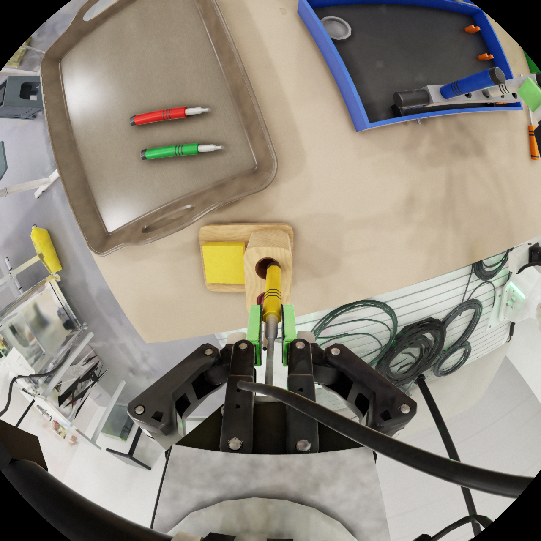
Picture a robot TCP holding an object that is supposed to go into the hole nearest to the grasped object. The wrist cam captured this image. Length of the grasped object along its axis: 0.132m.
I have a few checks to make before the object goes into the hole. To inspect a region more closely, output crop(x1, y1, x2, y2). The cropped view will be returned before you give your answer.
crop(240, 230, 340, 330)
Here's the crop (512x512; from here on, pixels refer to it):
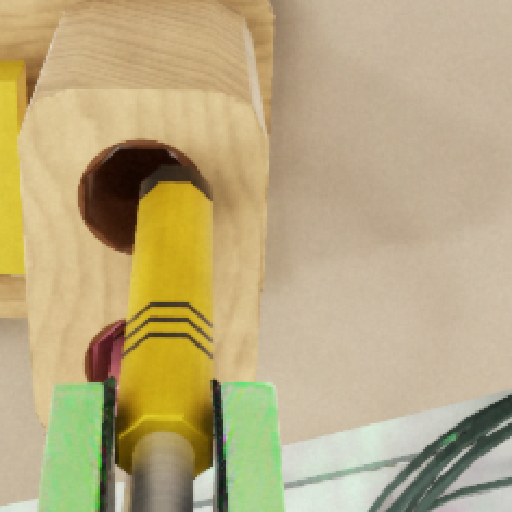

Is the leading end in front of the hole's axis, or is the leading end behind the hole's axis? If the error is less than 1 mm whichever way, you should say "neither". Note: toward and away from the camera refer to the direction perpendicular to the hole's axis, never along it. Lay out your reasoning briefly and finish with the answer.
Leading end at (176, 194), hole at (142, 198)
Gap along the axis ≈ 2.1 mm
Pushed straight in, it lands at (176, 189)
Its miss has a component of 11.4 px toward the viewer
Scale that way ≈ 4.81 px/mm
Offset = 11.4 / 4.81 = 2.4 mm
Answer: In front

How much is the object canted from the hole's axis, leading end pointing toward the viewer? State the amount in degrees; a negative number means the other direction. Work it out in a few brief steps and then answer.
If it were straight, the object would be seen about 25° from end-on
It's seen about 27° from end-on
Its tail end leans 27 - 25 = 2° away from the viewer, so its leading end points toward the viewer
Answer: 2

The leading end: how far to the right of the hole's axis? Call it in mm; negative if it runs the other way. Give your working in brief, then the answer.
Leading end at (176, 194), hole at (142, 198)
Gap along the axis ≈ 2.1 mm
Pushed straight in, it lands at (176, 189)
Its miss has a component of 33.6 px to the right
Scale that way ≈ 5.35 px/mm
Offset = 33.6 / 5.35 = 6.3 mm
Answer: 6.3
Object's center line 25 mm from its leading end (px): (173, 262)
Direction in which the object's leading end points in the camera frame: [0.04, -0.47, 0.88]
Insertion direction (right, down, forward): [0.03, -0.44, 0.90]
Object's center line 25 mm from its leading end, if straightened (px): (174, 259)
